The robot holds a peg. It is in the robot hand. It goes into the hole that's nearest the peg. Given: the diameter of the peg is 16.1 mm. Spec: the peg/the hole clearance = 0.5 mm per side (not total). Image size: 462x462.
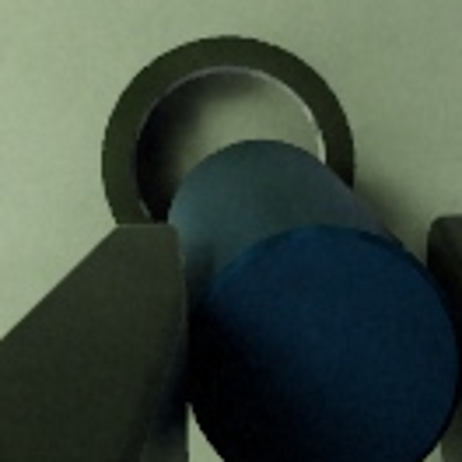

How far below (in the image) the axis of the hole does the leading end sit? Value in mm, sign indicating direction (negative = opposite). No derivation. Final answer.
6.0
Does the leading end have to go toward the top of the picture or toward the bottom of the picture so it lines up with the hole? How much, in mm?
6.0 mm up
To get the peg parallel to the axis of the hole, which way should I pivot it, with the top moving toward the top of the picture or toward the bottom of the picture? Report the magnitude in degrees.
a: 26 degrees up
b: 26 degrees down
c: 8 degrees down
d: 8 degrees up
d
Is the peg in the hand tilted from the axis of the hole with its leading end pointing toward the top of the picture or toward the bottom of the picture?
Up
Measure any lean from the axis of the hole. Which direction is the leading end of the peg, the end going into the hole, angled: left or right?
left
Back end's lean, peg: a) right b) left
a
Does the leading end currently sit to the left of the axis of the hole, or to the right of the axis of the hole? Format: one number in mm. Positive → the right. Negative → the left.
2.8
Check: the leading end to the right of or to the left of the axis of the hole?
Right
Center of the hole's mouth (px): [227, 162]
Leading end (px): [260, 231]
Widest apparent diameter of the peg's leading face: 188 px
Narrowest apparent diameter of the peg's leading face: 184 px
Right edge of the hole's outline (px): [326, 162]
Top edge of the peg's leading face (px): [260, 138]
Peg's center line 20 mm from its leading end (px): [280, 273]
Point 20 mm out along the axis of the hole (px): [227, 157]
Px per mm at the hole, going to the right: 11.4
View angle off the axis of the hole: 1 degree
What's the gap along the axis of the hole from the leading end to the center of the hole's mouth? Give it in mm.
Hard to tell when looking along the axis: probably 0 to 12 mm. A look from the side would help.
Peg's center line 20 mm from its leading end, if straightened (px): [265, 237]
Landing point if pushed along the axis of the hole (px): [259, 231]
